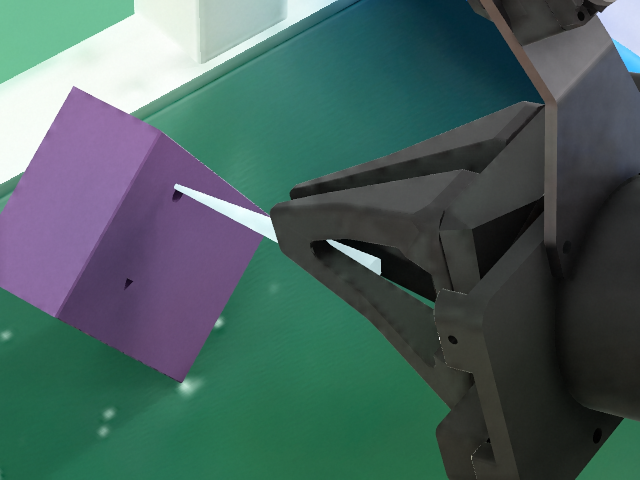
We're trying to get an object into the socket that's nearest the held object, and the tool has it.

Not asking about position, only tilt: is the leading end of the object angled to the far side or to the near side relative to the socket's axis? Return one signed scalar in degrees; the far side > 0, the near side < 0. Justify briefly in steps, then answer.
Leading end at x=175, y=186
30 mm back along its center line: x=264, y=225
If it were straight, that would be at x=264, y=232
The difference has a component of 2.6 px to the near side
At about 1.56 px/mm, that's 2.6 / 1.56 = 1.7 mm
Its rear end leans asin(1.7 / 30) = 3° that way, so its leading end points to the far side
Final answer: 3
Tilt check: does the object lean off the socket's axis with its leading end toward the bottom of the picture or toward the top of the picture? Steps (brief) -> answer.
Leading end at x=175, y=186
30 mm back along its center line: x=264, y=225
If it were straight, that would be at x=264, y=232
The difference has a component of 6.1 px toward the top of the picture
At about 3.74 px/mm, that's 6.1 / 3.74 = 1.6 mm
Its rear end leans asin(1.6 / 30) = 3° that way, so its leading end points toward the bottom of the picture
Final answer: down
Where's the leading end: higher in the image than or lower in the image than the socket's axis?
higher
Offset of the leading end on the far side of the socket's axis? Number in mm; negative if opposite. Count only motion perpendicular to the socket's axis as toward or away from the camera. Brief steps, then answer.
Leading end at x=175, y=186, socket at x=178, y=194
Gap along the axis ≈ 3.0 mm
Pushed straight in, it lands at x=167, y=181
Its miss has a component of 15.5 px to the near side
Scale that way ≈ 1.66 px/mm
Offset = 15.5 / 1.66 = 9.3 mm
Final answer: -9.3
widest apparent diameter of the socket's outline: 19 px
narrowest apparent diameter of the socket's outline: 9 px
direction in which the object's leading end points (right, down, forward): [-0.82, -0.36, 0.45]
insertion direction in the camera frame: [-0.82, -0.42, 0.40]
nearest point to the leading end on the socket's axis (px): x=186, y=198
